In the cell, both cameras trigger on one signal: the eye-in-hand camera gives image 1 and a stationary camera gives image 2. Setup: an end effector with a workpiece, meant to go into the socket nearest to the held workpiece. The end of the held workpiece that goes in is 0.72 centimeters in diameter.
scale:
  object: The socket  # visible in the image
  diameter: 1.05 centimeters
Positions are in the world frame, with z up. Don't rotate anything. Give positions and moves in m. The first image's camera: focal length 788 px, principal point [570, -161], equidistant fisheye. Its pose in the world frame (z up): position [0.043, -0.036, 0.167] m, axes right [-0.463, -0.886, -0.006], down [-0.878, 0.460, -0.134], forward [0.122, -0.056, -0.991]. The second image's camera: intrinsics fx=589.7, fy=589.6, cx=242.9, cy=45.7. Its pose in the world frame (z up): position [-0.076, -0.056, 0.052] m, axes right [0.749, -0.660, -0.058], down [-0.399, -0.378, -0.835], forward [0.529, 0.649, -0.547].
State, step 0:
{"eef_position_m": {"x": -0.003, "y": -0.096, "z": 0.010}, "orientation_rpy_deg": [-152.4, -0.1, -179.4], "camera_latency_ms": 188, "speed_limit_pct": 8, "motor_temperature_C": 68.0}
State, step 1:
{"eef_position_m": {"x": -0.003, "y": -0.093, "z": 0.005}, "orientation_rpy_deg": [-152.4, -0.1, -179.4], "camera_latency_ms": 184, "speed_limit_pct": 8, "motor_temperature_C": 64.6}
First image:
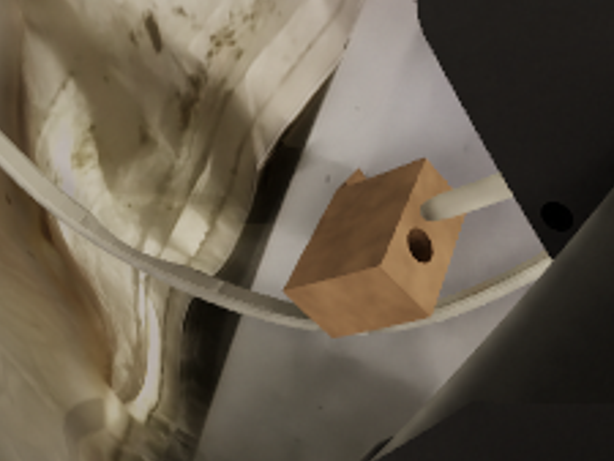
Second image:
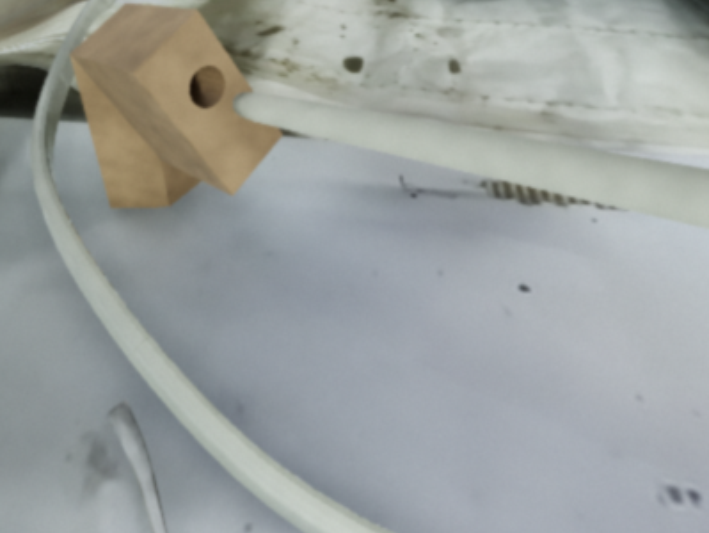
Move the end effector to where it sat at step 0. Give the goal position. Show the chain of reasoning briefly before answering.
Now at {"x": -0.003, "y": -0.093, "z": 0.005}
Move by {"x": 0.000, "y": -0.003, "z": 0.005}
x: -0.003 + 0.000 = -0.003
y: -0.093 - 0.003 = -0.096
z: 0.005 + 0.005 = 0.010
=> {"x": -0.003, "y": -0.096, "z": 0.010}
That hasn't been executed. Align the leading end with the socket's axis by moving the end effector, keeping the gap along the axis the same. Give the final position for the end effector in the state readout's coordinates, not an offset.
{"x": -0.009, "y": -0.091, "z": 0.012}
